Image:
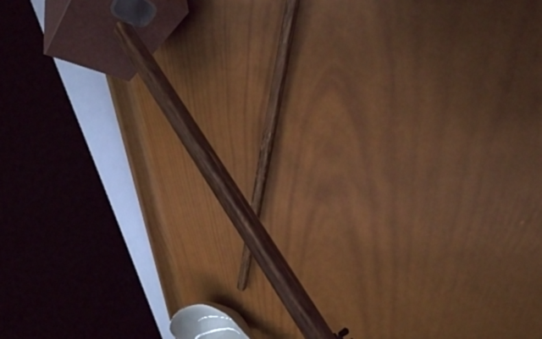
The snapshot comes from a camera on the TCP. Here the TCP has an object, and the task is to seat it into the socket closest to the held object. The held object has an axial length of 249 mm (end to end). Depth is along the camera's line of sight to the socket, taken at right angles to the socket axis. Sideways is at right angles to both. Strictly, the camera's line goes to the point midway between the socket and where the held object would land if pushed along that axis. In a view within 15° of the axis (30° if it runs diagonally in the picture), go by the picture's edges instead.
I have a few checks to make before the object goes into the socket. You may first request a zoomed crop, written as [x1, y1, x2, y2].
[50, 0, 190, 140]
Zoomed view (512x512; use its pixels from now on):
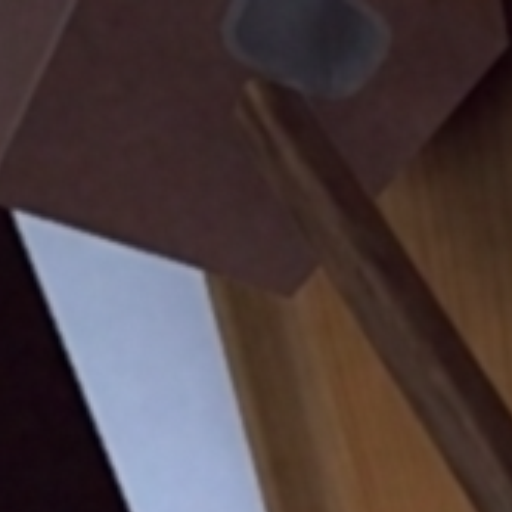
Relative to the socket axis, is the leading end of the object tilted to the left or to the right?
Left
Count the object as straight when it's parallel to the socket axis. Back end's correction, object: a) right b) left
b
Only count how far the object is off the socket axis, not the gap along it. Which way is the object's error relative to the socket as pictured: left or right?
Left
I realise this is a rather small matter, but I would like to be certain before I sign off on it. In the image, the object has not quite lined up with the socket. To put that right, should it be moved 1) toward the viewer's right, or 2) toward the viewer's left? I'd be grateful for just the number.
1
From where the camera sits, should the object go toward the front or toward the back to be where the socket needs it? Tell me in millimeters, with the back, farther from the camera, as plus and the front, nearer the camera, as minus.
+1.8 mm
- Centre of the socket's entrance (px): [308, 36]
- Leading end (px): [266, 105]
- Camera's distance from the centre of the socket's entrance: 12.3 cm
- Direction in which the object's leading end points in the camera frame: [-0.56, -0.80, 0.22]
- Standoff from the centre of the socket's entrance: 11.0 mm
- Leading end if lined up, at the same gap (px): [317, 126]
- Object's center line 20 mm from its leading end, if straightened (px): [281, 290]
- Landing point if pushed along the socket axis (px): [258, 13]
